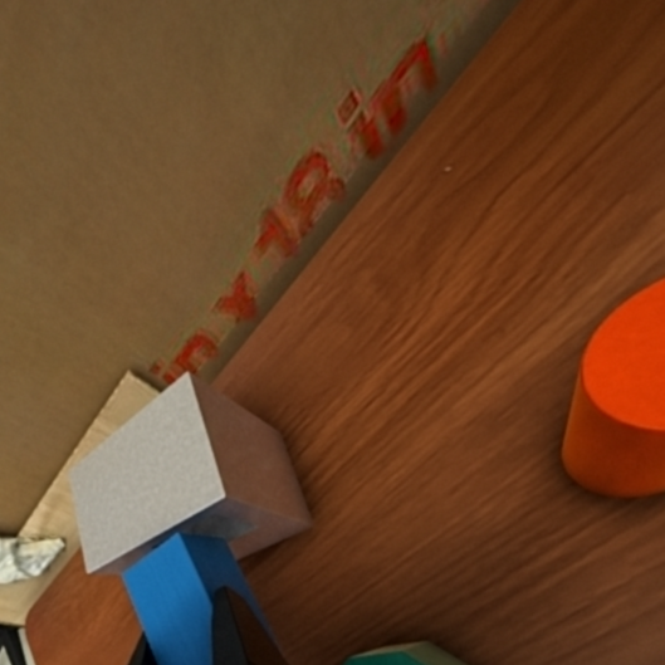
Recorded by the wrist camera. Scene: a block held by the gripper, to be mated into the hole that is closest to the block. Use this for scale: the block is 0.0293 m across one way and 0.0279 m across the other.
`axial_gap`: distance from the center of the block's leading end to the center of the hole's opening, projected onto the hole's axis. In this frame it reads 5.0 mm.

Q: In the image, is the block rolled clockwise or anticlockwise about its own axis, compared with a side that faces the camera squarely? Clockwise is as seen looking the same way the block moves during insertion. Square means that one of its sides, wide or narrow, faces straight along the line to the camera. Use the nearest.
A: Anticlockwise
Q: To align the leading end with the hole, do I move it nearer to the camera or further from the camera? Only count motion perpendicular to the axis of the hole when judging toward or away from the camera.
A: Further
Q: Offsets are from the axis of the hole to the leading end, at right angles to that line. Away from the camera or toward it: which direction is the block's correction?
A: Away from the camera.
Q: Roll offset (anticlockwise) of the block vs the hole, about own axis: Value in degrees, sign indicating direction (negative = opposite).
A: -2
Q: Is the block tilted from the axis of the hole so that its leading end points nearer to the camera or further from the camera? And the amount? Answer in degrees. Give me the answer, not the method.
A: Further, 1°
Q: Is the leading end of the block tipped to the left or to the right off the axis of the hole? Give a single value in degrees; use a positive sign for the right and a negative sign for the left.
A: -10
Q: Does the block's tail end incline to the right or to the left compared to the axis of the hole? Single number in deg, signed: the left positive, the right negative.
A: -10
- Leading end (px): (173, 554)
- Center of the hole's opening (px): (206, 537)
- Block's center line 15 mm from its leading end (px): (190, 592)
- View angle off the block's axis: 72°
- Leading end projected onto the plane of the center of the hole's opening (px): (170, 541)
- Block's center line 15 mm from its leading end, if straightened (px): (183, 594)
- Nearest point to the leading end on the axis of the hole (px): (209, 549)
